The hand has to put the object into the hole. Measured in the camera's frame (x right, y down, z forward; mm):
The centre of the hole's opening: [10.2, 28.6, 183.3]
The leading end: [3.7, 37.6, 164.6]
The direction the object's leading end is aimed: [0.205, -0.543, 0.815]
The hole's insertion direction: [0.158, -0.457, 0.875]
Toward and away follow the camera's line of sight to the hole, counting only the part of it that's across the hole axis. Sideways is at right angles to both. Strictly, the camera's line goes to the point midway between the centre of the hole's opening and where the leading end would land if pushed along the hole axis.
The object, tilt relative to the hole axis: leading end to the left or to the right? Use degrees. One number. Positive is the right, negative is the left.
2
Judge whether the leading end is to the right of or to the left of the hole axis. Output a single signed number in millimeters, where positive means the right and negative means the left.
-3.3
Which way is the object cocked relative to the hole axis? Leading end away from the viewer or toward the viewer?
toward
